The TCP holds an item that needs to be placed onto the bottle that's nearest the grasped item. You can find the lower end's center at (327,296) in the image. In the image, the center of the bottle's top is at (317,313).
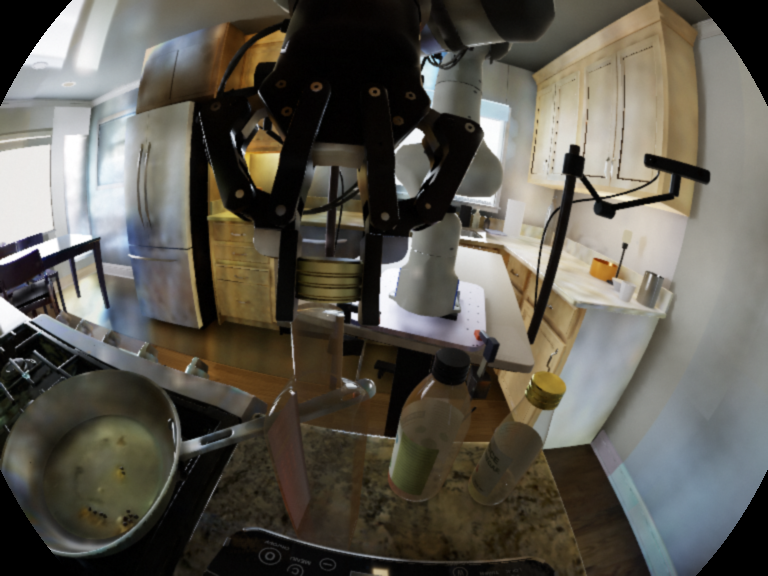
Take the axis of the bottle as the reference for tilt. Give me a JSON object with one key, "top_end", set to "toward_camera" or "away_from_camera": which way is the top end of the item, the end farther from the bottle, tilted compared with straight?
{"top_end": "away_from_camera"}

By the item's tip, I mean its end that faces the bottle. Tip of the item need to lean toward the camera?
No

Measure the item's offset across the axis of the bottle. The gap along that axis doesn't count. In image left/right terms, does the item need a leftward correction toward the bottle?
Yes

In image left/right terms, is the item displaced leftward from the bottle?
No
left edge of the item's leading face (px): (292,295)
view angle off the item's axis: 80°
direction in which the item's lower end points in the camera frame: [-0.07, 0.99, 0.14]
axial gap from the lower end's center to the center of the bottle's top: 9 mm
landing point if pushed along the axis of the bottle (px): (327,315)
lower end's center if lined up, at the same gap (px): (317,295)
